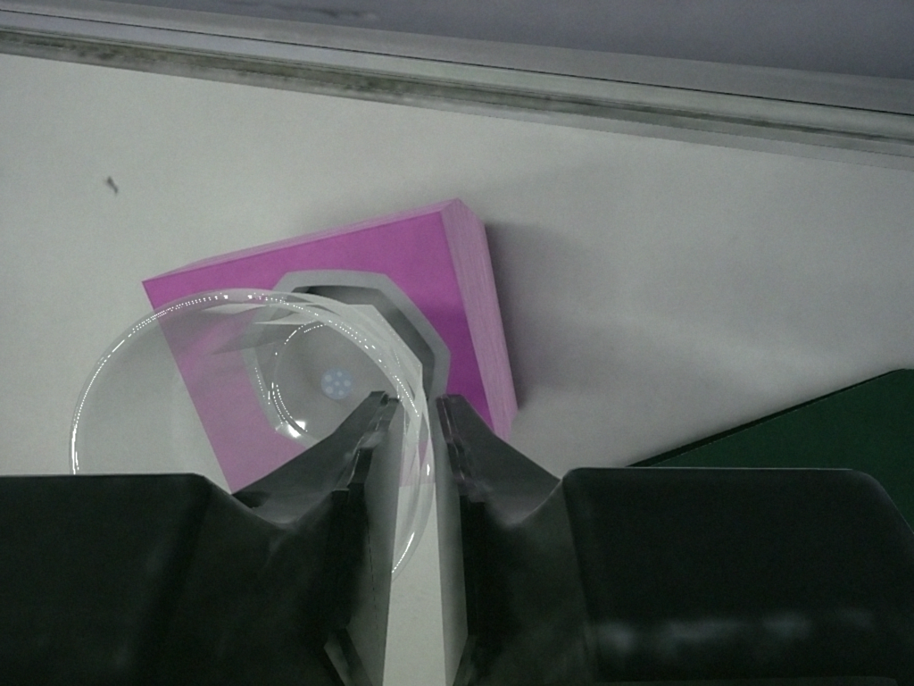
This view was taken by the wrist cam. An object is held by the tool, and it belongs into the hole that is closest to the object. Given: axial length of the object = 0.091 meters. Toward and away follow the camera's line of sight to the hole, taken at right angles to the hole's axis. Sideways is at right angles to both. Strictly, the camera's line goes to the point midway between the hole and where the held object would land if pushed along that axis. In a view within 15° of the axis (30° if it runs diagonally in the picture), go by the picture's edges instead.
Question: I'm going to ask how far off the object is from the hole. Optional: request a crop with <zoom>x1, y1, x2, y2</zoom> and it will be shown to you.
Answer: <zoom>90, 190, 580, 680</zoom>
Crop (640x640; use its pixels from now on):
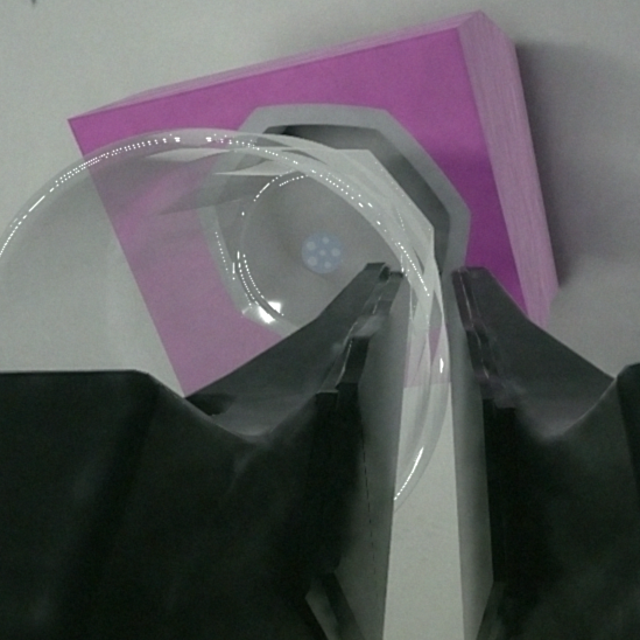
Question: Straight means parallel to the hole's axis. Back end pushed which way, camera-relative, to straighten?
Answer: Away from the camera.
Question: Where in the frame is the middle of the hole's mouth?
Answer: (332, 237)
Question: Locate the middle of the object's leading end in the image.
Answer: (323, 251)
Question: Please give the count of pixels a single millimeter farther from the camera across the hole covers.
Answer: 2.8
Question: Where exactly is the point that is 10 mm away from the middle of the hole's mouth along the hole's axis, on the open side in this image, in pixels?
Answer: (320, 250)
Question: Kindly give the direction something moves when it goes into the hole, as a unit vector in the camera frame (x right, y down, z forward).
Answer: [0.15, -0.34, 0.93]
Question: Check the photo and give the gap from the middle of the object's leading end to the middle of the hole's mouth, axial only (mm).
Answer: 8.9
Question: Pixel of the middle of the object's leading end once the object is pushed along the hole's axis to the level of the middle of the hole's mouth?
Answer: (333, 239)
